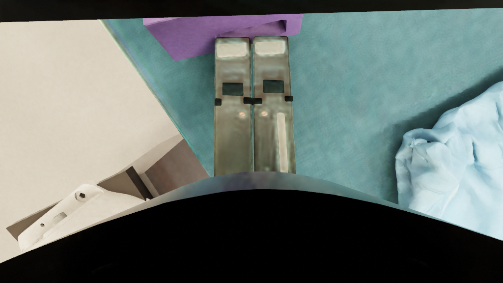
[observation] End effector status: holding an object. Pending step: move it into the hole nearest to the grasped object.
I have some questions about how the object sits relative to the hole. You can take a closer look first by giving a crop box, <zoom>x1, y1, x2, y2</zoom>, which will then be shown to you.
<zoom>120, 0, 360, 240</zoom>
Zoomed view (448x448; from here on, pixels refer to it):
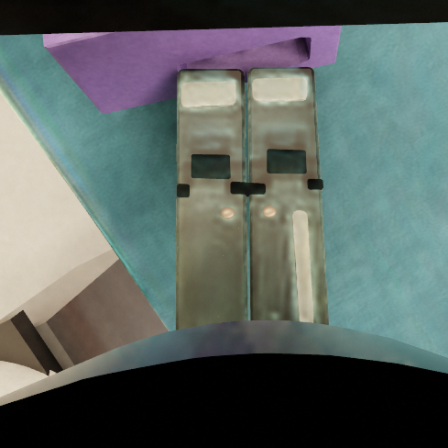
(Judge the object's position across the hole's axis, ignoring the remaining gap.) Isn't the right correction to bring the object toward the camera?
No
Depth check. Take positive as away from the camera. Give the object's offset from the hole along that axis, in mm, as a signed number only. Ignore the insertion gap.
-2.5
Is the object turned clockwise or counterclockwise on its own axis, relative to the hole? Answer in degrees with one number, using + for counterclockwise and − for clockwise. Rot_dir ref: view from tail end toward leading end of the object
-5
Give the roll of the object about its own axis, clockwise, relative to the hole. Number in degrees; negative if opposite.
5
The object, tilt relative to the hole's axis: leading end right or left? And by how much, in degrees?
Right, 9°
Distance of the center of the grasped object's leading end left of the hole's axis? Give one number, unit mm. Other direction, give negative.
0.6
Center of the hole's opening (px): [244, 63]
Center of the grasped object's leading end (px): [245, 76]
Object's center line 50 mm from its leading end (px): [247, 186]
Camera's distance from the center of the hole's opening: 20.5 cm
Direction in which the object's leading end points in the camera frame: [-0.01, -0.98, 0.17]
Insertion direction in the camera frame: [-0.17, -0.97, 0.18]
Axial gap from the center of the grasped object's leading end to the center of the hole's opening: 8.0 mm
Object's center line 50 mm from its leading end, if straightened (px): [266, 185]
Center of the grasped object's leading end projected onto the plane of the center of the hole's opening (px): [242, 60]
